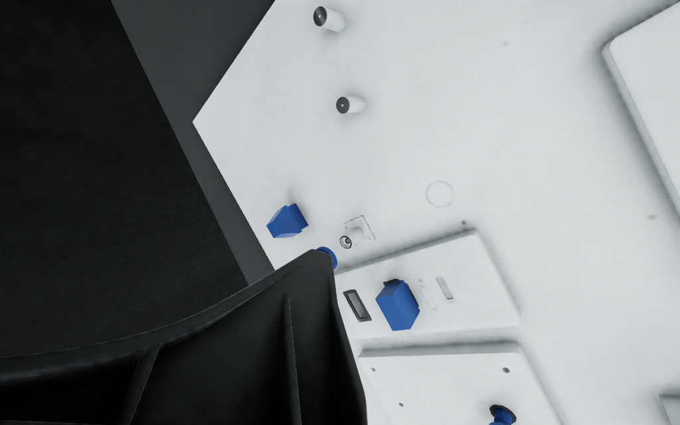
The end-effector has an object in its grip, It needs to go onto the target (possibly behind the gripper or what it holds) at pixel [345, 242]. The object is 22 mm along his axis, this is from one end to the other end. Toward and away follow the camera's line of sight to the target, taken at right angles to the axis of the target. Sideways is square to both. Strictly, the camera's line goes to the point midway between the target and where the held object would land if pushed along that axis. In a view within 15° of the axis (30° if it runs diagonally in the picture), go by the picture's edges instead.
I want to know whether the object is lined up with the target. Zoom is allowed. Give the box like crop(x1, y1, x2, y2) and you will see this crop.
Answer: crop(280, 180, 380, 280)
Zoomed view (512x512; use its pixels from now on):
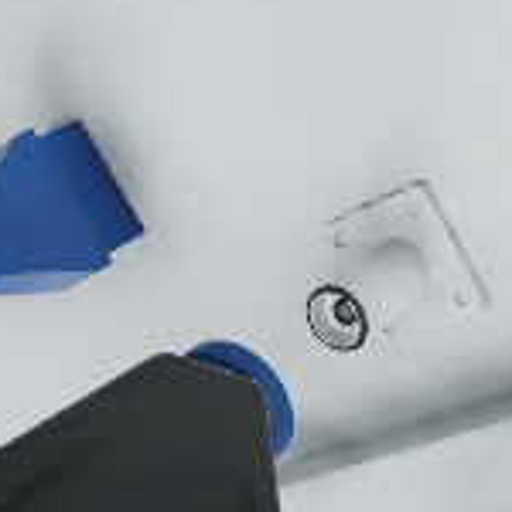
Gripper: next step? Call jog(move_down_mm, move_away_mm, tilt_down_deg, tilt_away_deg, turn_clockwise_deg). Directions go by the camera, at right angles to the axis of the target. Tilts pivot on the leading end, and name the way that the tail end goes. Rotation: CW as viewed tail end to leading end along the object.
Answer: jog(-0.4, 0.2, -1, 1, 0)
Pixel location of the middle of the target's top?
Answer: [334, 320]
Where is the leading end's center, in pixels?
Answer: [237, 400]
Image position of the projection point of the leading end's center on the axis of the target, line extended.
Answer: [233, 398]
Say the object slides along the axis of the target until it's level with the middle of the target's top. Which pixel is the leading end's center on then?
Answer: [338, 322]
